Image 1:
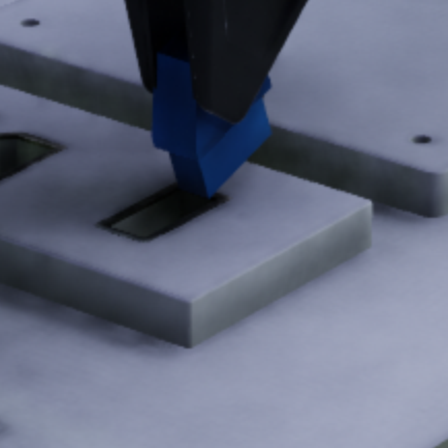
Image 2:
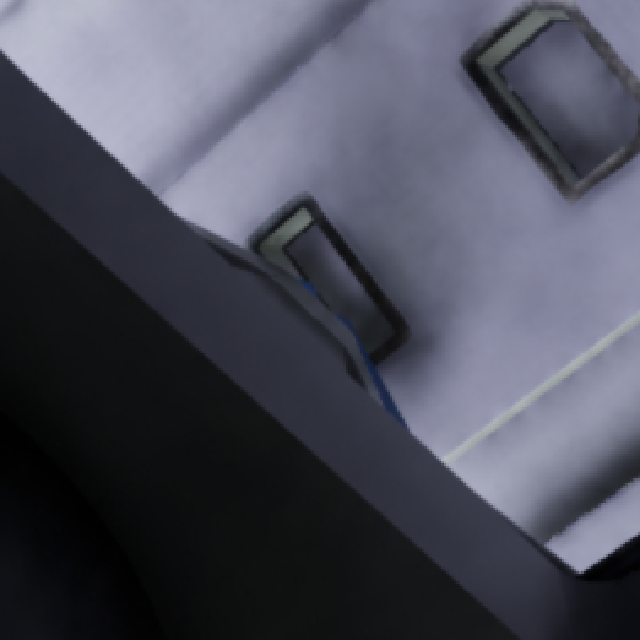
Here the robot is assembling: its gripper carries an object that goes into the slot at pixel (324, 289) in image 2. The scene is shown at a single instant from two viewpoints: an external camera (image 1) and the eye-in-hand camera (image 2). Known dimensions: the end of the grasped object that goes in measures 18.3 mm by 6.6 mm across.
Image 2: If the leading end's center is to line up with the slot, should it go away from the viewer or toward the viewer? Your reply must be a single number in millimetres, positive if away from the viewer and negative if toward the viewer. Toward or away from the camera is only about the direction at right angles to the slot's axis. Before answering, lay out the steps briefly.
Image 2: leading end at (360, 393), slot at (324, 289)
Image 1: leading end at (225, 161), slot at (162, 211)
Let g be the gap along the axis, d the offset away from image 2's camera, and s the offset downward in image 2
s ≈ 13.3 mm
In image 2 it looks -4.0 mm out along the axis: 0.36 g + 0.93 d - 0.08 s = -4.0
In image 1 it looks 8.5 mm out along the axis: 0.91 g - 0.39 d + 0.14 s = 8.5
Solving: g = 5.1 mm, d = -5.1 mm
Answer: +5.1
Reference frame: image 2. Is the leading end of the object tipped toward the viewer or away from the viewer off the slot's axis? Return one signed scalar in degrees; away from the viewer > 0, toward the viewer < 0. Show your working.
Leading end at (360, 393)
10 mm back along its center line: (315, 376)
If it were straight, that would be at (330, 399)
The difference has a component of 14.0 px away from the viewer
At about 8.09 px/mm, that's 14.0 / 8.09 = 1.7 mm
Its tail end leans asin(1.7 / 10) = 10° that way, so its leading end points toward the viewer
Answer: -10
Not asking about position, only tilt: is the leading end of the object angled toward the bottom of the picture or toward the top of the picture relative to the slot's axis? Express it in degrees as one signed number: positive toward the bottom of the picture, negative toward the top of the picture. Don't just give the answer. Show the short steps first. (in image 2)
Leading end at (360, 393)
10 mm back along its center line: (315, 376)
If it were straight, that would be at (330, 399)
The difference has a component of 24.9 px toward the top of the picture
At about 8.67 px/mm, that's 24.9 / 8.67 = 2.9 mm
Its tail end leans asin(2.9 / 10) = 17° that way, so its leading end points toward the bottom of the picture
Answer: +17
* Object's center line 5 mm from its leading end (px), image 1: (219, 138)
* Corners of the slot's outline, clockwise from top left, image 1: (104, 225), (180, 186), (219, 198), (144, 238)
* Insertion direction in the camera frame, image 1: [0.02, 0.92, 0.40]
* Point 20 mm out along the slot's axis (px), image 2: (260, 290)
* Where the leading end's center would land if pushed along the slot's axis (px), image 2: (374, 391)
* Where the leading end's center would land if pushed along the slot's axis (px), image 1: (225, 188)
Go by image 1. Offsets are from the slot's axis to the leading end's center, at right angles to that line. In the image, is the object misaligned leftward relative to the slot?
No
